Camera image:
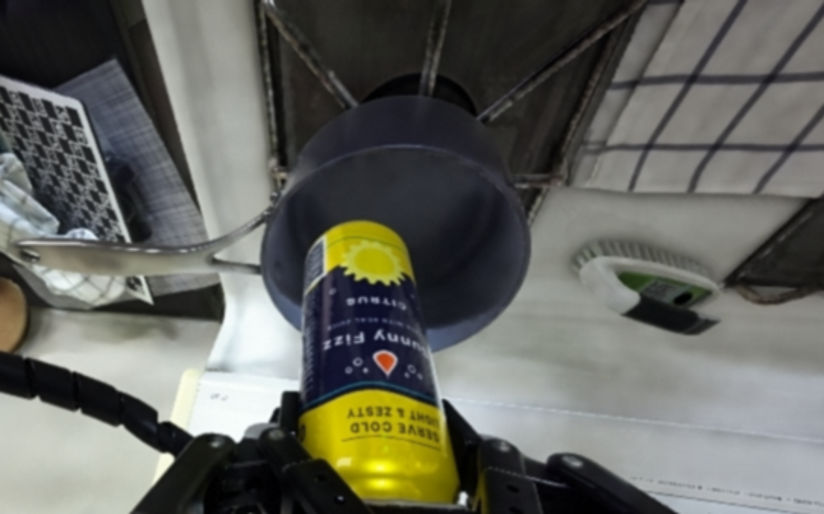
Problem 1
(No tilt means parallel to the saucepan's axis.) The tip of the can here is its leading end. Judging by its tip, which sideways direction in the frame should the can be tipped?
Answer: Right

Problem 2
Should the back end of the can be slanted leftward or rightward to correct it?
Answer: It should be slanted leftward.

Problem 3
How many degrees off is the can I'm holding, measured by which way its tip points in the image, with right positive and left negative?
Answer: -8°

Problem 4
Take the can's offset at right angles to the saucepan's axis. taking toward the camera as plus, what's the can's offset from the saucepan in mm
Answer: +31 mm

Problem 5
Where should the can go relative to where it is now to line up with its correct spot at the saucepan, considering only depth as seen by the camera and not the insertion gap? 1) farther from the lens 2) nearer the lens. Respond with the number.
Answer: 1

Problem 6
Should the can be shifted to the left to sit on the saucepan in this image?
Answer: No
